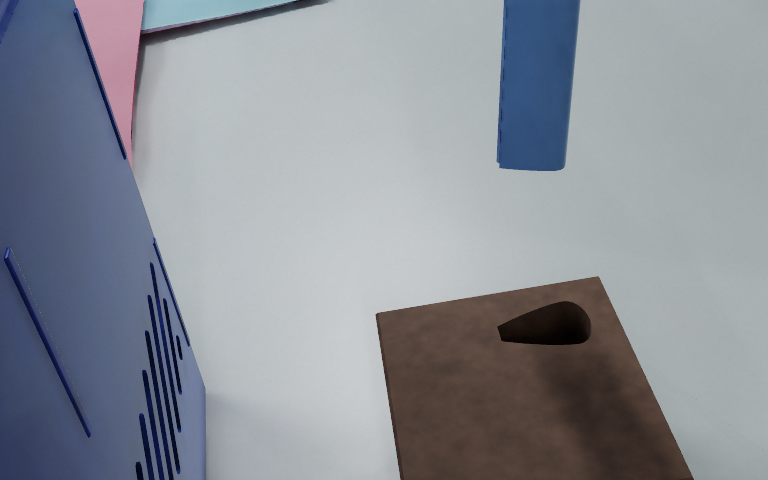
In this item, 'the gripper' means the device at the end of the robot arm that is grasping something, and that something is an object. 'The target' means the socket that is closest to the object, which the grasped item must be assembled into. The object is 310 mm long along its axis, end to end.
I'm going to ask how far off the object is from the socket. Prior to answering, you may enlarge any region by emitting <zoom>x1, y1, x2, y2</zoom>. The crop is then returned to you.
<zoom>308, 20, 768, 480</zoom>
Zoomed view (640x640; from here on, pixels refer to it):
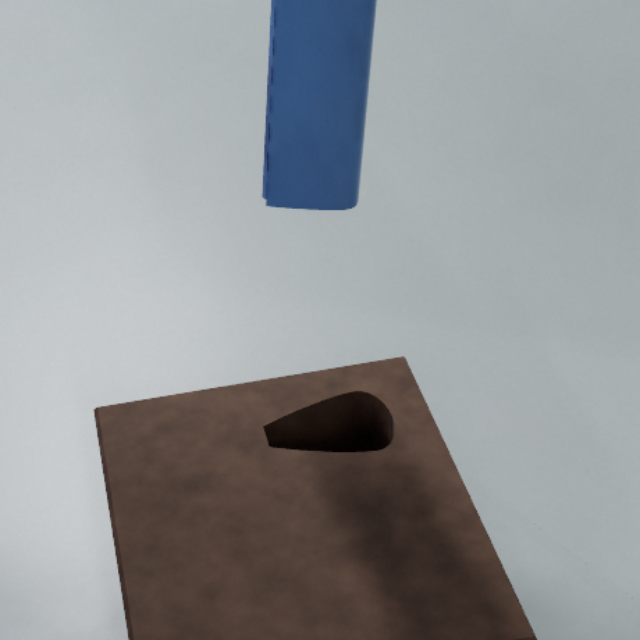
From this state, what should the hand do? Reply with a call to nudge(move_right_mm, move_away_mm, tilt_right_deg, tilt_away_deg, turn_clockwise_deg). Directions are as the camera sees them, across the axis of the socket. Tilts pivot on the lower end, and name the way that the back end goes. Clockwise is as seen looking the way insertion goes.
nudge(1.4, -12.8, -5, -4, 0)
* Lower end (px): (310, 198)
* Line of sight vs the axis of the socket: 47.7°
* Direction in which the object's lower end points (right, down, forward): [0.02, 0.84, 0.55]
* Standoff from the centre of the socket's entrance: 29.8 mm
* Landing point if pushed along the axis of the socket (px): (317, 367)
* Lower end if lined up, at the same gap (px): (323, 252)
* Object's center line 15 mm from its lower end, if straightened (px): (307, 99)
